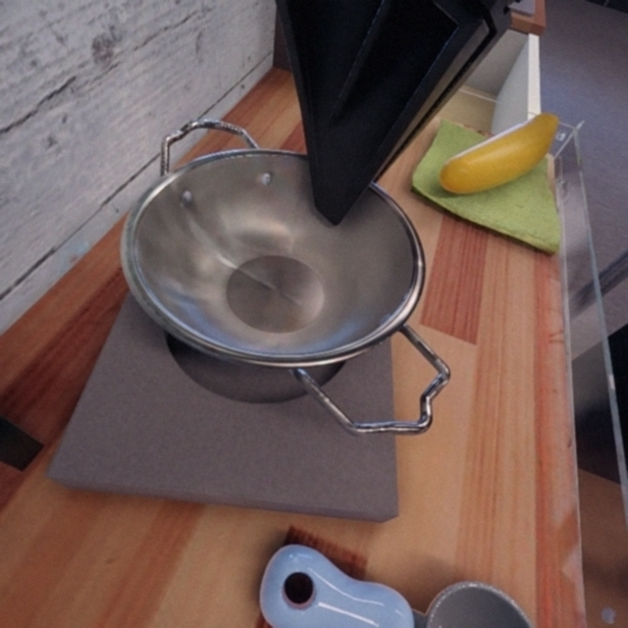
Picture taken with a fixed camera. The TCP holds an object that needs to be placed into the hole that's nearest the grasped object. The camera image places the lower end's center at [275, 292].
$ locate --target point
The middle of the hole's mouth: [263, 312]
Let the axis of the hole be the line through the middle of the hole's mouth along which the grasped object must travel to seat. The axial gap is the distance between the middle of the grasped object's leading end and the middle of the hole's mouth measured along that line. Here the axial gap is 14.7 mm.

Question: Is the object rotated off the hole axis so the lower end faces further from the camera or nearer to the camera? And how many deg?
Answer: Nearer, 1°
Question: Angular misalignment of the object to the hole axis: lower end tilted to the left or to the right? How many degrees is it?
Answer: 0°
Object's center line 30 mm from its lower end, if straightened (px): [282, 236]
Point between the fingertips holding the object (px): [328, 213]
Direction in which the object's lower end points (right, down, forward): [-0.15, 0.58, 0.80]
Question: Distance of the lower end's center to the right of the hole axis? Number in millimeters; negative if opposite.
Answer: 3.9
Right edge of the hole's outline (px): [356, 322]
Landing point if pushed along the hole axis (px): [273, 313]
